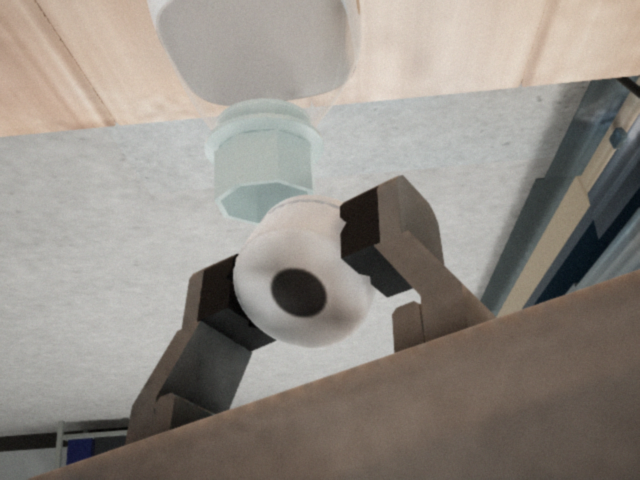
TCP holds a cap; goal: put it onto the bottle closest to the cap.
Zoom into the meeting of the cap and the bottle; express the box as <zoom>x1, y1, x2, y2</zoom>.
<zoom>140, 20, 460, 340</zoom>
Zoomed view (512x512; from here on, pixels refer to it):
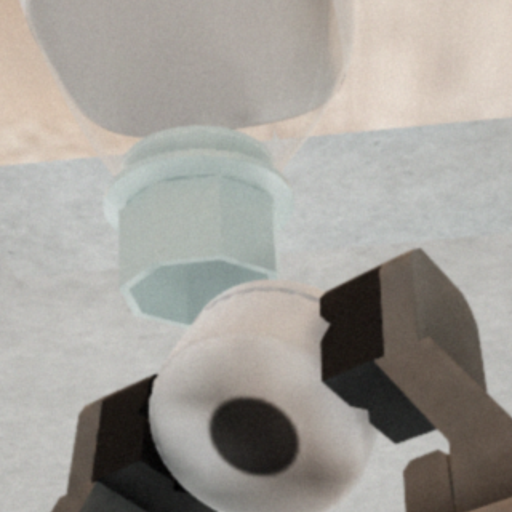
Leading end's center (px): [286, 373]
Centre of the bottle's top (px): [203, 294]
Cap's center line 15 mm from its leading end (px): [258, 427]
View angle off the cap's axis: 34°
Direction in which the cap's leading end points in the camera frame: [0.26, -0.48, 0.84]
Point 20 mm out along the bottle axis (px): [207, 414]
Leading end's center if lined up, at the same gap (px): [206, 385]
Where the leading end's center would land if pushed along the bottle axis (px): [280, 281]
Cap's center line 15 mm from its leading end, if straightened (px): [293, 469]
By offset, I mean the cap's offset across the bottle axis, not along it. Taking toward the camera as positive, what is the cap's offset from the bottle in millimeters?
3 mm
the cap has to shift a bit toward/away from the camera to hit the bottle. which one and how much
away, 3 mm
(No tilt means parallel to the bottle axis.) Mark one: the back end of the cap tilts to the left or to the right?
left
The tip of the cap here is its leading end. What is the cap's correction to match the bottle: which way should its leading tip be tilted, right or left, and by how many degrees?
Left, 18 degrees
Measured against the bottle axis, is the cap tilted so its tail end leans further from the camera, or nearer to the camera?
Nearer
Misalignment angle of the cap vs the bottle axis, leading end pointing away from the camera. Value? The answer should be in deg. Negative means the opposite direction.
37
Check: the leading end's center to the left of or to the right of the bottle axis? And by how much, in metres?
Right, 0.012 m
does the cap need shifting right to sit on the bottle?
no
